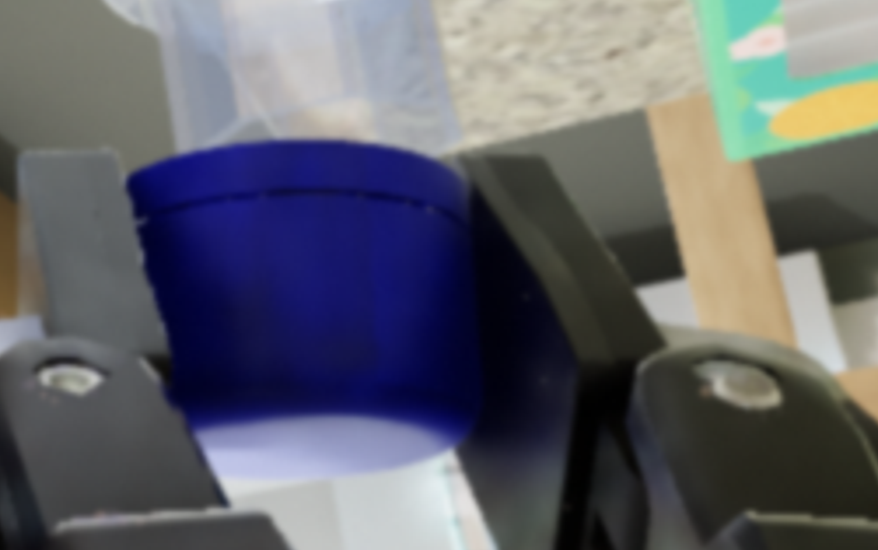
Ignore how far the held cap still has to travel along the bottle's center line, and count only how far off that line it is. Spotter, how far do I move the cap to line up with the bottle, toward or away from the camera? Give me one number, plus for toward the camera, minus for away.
-3 mm
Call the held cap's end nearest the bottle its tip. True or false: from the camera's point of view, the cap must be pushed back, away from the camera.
True
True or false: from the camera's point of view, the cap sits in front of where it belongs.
True
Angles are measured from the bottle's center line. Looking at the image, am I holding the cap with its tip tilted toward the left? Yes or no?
No
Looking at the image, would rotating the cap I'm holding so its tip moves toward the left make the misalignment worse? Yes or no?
No
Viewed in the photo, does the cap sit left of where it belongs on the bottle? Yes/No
Yes
